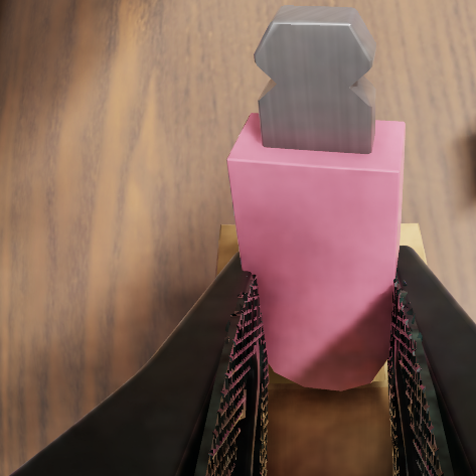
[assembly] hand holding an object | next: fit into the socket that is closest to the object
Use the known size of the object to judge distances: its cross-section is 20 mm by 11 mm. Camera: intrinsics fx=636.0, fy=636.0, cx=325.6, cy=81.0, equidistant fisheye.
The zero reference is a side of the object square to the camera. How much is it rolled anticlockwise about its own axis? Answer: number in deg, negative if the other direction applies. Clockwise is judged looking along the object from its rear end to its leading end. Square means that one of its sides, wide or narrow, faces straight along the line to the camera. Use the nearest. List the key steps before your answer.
Across its leading end, its midline runs from (296, 359) to (360, 366)
Square to the camera, that would run from (295, 364) to (360, 361)
So it's rolled about 11° clockwise
Answer: -11

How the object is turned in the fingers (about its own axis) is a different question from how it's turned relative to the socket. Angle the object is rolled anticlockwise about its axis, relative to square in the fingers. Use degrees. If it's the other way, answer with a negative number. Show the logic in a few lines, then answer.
Across its leading end, its midline runs from (296, 359) to (360, 366)
Square in the fingers, that would run from (295, 363) to (361, 362)
So it's rolled about 10° clockwise
Answer: -10

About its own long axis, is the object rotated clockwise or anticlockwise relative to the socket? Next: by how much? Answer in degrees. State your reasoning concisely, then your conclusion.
Across its leading end, its midline runs from (296, 359) to (360, 366)
Matched to the socket, that would run from (295, 364) to (360, 361)
So it's rolled about 12° clockwise
Answer: 12° clockwise

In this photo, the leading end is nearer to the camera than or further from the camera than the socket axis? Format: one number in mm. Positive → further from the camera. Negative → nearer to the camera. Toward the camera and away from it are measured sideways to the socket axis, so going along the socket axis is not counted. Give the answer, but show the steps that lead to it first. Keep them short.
Leading end at (328, 363), socket at (323, 354)
Gap along the axis ≈ 8.5 mm
Pushed straight in, it lands at (326, 388)
Its miss has a component of 33.6 px nearer to the camera
Scale that way ≈ 4.78 px/mm
Offset = 33.6 / 4.78 = 7.0 mm
Answer: -7.0

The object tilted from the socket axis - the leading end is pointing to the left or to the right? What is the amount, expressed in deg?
4° right

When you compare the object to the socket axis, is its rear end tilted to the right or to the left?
left

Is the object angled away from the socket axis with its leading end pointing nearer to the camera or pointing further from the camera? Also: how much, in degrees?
6° nearer

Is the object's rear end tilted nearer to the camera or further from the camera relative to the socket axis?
further
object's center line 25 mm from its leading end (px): (323, 251)
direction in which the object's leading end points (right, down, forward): [0.03, 0.89, 0.46]
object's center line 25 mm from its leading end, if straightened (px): (335, 264)
